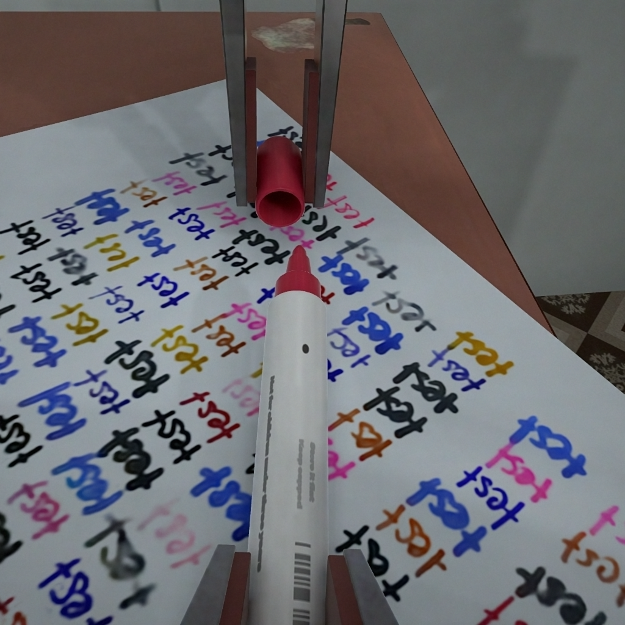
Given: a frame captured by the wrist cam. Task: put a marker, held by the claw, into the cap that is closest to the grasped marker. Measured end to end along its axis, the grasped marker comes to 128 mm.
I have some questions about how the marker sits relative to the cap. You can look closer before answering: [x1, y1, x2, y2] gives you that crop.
[250, 170, 410, 330]
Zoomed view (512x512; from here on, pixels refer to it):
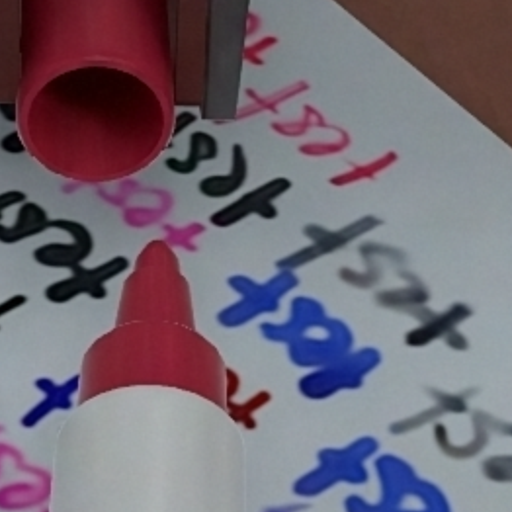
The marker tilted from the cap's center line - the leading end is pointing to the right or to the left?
Right
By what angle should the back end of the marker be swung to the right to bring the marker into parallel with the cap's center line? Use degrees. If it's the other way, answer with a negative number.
4
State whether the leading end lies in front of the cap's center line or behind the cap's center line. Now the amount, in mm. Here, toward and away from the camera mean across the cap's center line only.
0 mm
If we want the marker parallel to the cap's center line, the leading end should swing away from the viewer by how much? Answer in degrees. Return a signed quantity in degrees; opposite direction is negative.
0
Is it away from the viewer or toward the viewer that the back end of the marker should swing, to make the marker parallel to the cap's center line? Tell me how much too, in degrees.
0°
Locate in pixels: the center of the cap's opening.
(95, 122)
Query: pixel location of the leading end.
(158, 242)
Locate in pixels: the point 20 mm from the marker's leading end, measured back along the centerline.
(152, 392)
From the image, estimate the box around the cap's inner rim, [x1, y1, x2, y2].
[27, 66, 163, 175]
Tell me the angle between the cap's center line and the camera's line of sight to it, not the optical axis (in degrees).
38
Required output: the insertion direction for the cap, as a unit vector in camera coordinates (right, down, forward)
[-0.06, -0.73, 0.68]
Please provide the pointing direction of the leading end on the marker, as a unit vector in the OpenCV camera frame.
[0.01, -0.74, 0.67]
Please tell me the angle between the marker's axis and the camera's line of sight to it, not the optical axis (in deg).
41
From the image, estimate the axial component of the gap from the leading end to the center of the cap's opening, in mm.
19
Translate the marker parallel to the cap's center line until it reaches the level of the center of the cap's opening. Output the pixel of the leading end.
(150, 119)
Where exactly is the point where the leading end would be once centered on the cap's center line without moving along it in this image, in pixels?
(99, 246)
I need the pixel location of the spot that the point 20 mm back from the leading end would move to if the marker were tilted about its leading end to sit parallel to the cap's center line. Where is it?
(167, 391)
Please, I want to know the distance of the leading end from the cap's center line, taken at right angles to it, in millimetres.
6
